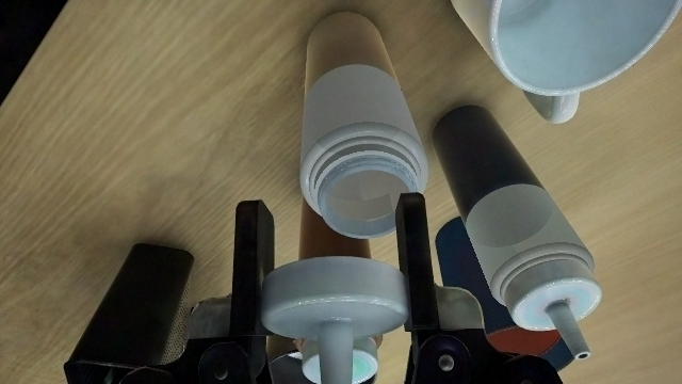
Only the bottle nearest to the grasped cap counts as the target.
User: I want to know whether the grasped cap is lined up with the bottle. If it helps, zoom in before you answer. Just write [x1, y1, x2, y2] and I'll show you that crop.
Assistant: [130, 64, 450, 384]
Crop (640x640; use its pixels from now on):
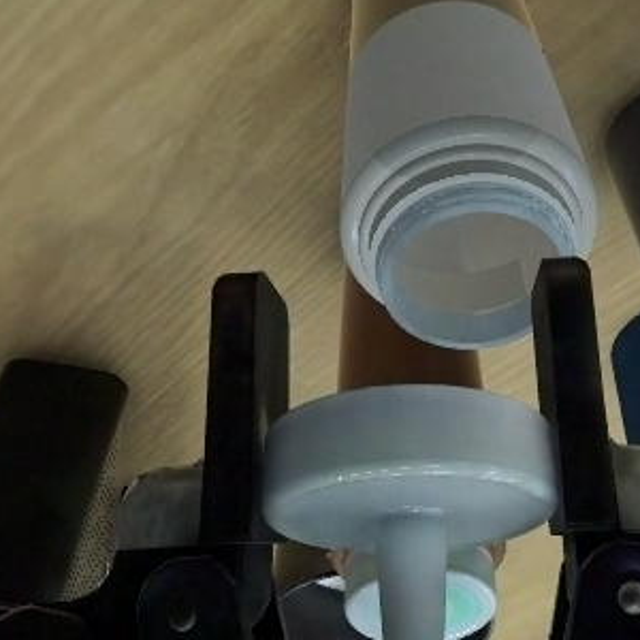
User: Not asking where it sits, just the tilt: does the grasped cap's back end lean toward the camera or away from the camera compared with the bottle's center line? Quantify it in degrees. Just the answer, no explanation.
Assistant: away, 17°
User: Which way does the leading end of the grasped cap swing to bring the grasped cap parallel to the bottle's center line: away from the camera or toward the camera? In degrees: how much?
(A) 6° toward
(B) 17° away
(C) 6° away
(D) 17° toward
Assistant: B
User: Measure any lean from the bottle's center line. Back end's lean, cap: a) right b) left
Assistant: b
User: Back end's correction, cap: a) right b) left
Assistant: a
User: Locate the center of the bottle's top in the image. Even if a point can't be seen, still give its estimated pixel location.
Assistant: (477, 282)
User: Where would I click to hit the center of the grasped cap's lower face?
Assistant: (409, 442)
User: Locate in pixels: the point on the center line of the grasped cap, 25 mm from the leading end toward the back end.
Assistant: (413, 636)
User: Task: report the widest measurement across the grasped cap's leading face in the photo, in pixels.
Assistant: 286 px
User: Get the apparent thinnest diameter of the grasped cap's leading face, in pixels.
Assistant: 104 px
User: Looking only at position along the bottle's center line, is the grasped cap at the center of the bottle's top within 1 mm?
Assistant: no
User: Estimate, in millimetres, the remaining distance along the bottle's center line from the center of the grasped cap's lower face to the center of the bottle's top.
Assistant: 33.5 mm
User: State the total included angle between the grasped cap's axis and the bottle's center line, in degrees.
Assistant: 17°
